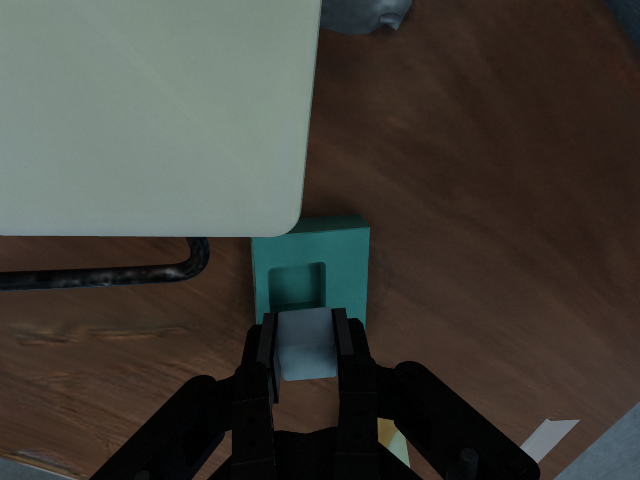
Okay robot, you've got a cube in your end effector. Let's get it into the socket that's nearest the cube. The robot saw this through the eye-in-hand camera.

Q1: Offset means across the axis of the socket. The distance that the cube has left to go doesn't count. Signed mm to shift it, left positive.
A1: -1.2 mm
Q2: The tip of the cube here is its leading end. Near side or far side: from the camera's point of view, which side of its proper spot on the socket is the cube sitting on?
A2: Far side
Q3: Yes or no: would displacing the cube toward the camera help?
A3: Yes
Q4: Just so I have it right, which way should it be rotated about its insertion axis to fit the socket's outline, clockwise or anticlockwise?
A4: Clockwise
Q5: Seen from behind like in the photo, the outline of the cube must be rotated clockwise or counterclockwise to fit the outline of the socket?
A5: clockwise
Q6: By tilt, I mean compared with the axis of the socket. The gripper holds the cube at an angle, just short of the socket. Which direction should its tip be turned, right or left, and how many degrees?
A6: Left, 12 degrees
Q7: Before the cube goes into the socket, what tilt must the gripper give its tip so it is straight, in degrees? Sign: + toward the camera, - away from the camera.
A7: -13°
